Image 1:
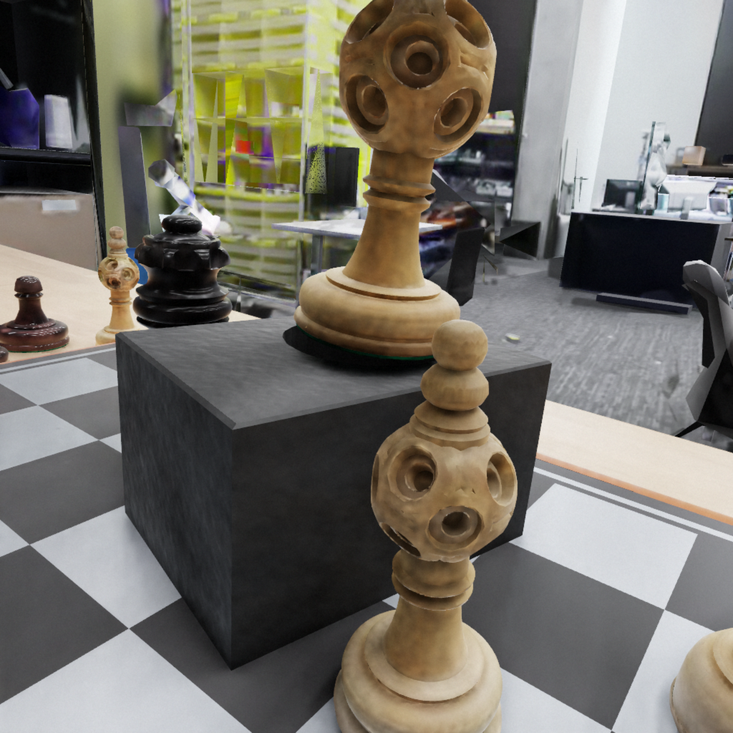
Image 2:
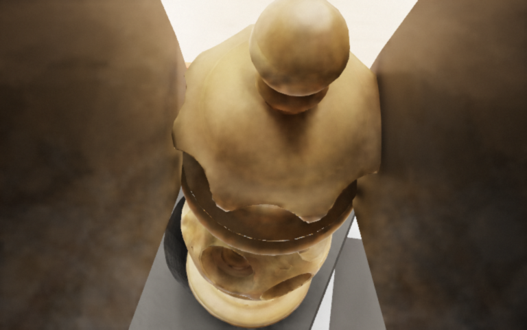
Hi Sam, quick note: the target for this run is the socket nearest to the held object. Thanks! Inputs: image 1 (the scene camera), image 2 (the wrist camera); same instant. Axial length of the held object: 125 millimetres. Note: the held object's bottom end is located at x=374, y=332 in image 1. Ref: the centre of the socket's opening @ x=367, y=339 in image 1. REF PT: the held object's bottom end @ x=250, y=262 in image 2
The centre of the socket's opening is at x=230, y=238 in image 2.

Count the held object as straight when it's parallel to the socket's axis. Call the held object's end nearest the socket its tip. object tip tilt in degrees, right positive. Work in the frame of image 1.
-4
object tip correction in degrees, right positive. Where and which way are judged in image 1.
4
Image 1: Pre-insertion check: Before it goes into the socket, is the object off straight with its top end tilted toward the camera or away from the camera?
Its top end is tilted 2° toward the camera.
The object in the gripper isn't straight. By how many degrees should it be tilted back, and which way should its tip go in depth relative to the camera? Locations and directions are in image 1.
2°, tip toward the camera
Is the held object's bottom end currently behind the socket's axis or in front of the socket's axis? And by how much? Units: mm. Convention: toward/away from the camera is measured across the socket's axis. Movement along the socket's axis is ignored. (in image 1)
in front, 10 mm
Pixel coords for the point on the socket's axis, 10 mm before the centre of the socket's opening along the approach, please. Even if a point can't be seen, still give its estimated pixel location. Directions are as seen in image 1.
x=370, y=299
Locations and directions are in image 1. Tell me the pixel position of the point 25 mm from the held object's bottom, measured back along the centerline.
x=392, y=220
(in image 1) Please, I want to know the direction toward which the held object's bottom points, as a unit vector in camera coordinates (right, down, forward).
[-0.15, 0.93, 0.33]
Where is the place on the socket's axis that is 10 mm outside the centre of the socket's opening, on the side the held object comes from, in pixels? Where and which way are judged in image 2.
x=227, y=231
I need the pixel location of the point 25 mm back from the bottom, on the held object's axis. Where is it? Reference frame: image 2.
x=251, y=245
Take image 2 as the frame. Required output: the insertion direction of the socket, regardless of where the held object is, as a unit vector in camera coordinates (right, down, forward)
[0.04, 0.32, 0.95]
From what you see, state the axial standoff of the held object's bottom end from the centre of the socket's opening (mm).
4 mm
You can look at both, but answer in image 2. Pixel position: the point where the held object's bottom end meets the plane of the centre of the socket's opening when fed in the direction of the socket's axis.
x=251, y=265
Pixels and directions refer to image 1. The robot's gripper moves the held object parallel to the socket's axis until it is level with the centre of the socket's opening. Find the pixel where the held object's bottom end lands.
x=373, y=351
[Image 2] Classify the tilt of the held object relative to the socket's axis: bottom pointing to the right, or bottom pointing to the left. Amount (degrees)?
left, 5°
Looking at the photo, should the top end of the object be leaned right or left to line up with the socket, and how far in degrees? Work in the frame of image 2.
Left, 5°
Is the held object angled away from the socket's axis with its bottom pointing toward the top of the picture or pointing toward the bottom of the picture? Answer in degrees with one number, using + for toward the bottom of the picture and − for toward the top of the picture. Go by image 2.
1
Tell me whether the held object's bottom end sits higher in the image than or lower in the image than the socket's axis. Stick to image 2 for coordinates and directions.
lower
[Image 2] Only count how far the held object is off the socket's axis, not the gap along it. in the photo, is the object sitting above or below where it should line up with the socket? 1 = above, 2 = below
2
